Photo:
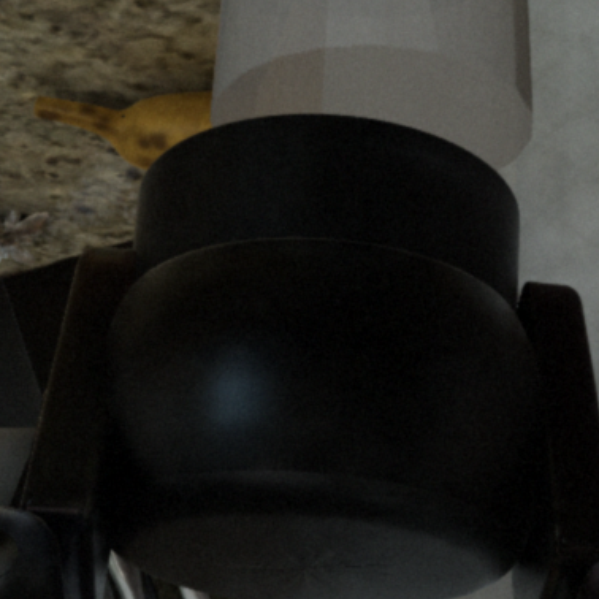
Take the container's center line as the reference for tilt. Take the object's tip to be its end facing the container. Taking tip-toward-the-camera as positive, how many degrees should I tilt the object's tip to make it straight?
4 degrees

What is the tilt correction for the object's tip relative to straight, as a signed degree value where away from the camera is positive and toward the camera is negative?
-4°

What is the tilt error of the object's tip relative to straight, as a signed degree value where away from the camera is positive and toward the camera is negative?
+4°

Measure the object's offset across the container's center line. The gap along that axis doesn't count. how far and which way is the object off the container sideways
5 mm left
